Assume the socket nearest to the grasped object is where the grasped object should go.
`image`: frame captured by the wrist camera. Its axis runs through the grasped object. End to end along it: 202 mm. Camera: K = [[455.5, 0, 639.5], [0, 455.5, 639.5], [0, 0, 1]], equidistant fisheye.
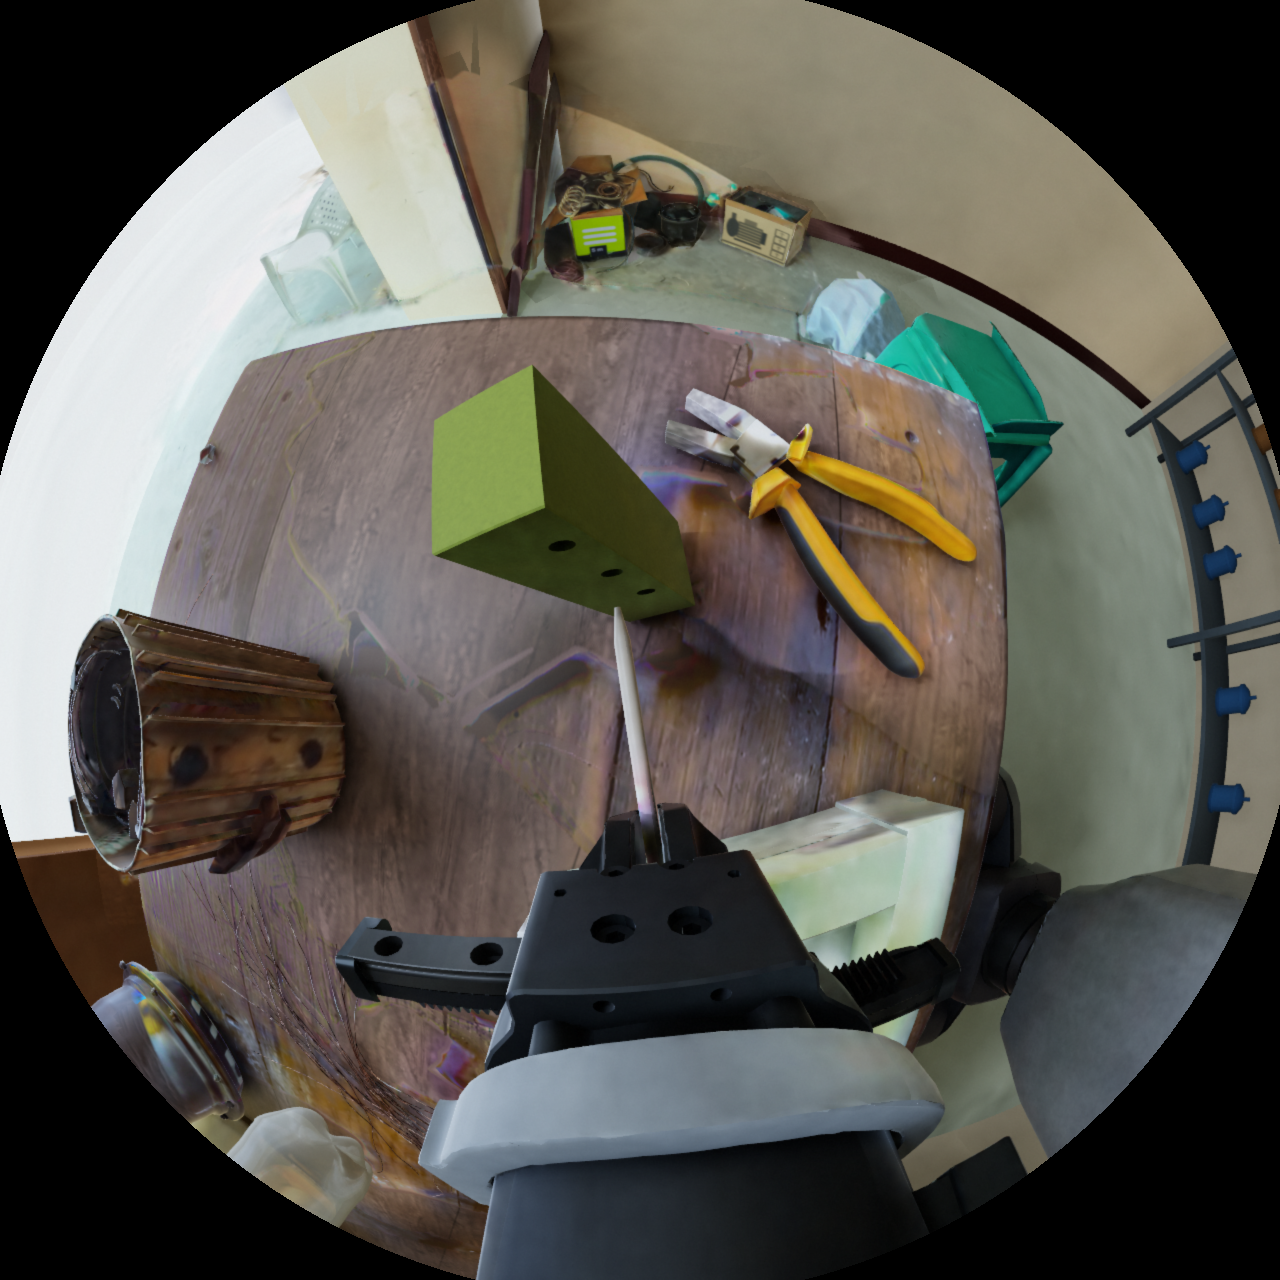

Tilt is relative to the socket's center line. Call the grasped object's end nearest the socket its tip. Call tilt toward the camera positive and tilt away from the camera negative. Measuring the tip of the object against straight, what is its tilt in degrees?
-4°
